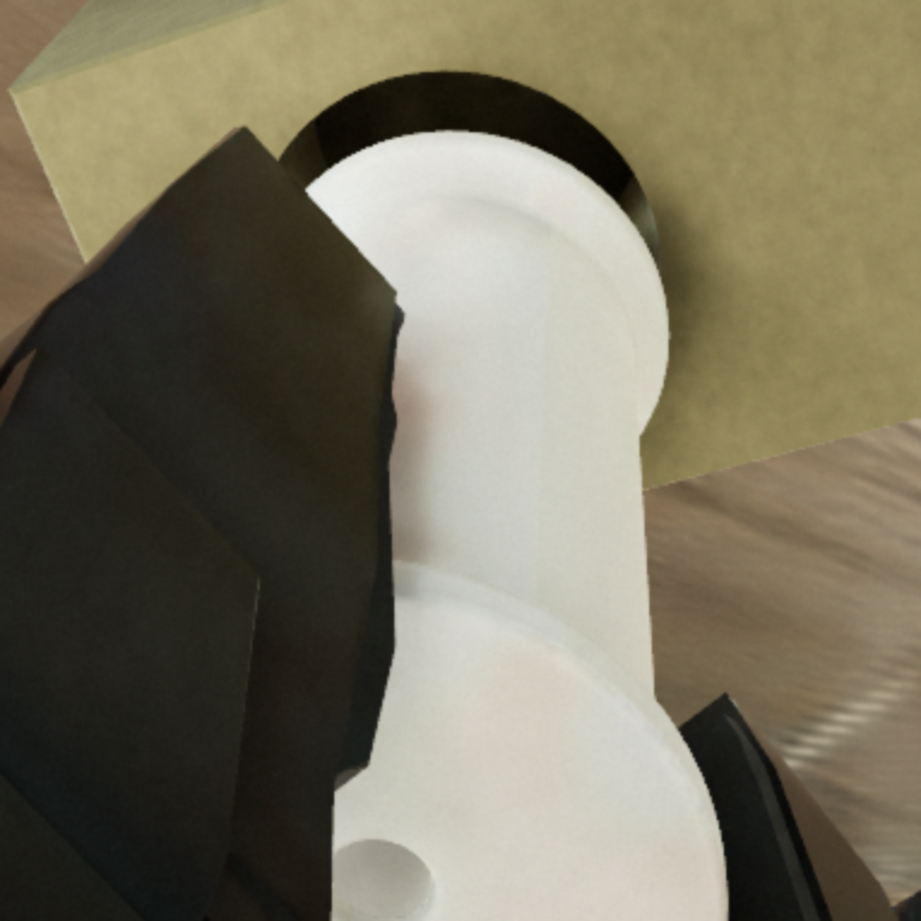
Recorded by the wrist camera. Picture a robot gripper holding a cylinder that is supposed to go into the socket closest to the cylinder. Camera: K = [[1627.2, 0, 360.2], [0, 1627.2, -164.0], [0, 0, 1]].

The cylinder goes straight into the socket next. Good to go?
Not yet. Move the cylinder 1.0 mm to the left and 2.8 mm nearer to the camera. Then push it straight in.
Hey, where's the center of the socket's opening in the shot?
[453, 264]
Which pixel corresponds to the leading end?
[459, 321]
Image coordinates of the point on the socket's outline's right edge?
[659, 299]
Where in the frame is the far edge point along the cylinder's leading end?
[433, 499]
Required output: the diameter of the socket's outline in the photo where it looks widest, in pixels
412 px
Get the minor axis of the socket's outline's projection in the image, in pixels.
372 px
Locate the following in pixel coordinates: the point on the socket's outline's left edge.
[253, 229]
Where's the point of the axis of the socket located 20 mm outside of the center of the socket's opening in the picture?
[430, 412]
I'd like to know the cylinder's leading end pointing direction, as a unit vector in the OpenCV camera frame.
[0.13, -0.22, 0.97]
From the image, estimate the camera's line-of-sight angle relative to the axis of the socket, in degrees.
28°
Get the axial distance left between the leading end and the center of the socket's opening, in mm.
3.2 mm
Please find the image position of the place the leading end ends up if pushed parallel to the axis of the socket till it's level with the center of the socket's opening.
[462, 299]
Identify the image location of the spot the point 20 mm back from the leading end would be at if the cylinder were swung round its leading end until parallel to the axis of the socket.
[437, 484]
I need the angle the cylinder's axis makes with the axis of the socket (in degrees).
0°
